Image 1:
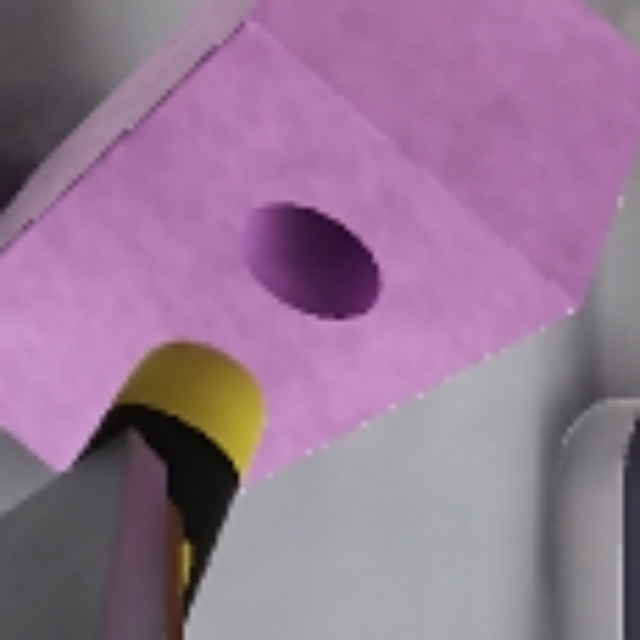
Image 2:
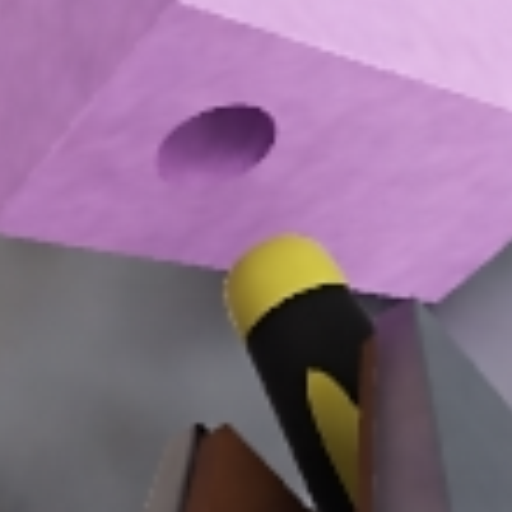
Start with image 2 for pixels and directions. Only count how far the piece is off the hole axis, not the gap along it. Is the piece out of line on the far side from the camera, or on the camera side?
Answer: On the far side from the camera, 3.6 mm.
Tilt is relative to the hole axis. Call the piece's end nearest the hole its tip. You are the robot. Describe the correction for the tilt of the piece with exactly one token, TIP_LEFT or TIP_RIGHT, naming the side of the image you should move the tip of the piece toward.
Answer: TIP_RIGHT
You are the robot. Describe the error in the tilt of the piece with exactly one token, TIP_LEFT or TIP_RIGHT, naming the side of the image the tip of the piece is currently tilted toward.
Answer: TIP_LEFT
